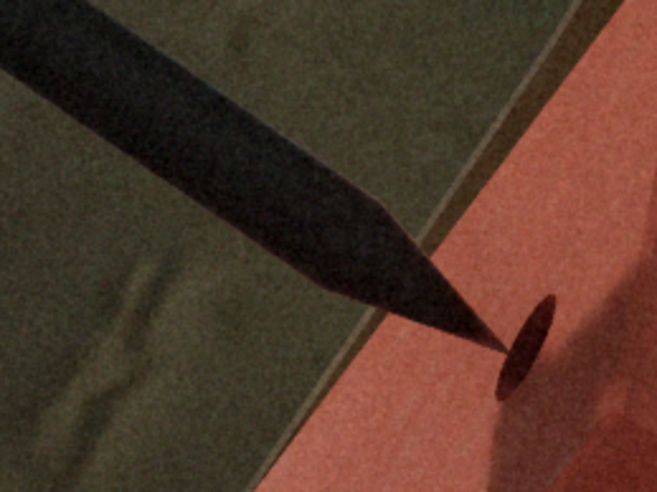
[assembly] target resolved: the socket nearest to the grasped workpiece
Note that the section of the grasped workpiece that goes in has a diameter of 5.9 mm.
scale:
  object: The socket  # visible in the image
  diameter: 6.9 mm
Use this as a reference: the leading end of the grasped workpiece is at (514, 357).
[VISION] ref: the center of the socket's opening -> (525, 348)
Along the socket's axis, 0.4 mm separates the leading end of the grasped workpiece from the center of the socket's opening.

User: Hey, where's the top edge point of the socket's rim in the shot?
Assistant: (554, 293)
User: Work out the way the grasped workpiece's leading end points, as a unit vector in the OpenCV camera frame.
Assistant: [0.80, 0.53, 0.29]
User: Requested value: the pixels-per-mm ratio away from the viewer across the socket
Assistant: 4.1
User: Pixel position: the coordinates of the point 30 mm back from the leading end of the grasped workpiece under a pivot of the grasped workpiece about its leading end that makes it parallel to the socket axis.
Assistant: (51, 118)
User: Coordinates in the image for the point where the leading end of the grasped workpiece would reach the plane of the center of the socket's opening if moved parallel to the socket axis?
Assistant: (520, 360)
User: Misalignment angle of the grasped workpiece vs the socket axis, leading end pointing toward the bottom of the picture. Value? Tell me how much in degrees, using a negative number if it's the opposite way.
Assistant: 7
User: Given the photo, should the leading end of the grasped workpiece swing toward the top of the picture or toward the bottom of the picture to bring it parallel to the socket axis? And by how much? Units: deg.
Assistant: up, 7 deg
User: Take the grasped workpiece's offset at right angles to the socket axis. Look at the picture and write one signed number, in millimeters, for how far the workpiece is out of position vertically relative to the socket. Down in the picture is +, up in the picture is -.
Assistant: +0.8 mm
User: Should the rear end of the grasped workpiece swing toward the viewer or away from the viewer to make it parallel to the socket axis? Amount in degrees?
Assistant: away, 7 deg
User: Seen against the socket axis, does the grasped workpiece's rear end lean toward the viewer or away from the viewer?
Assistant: toward
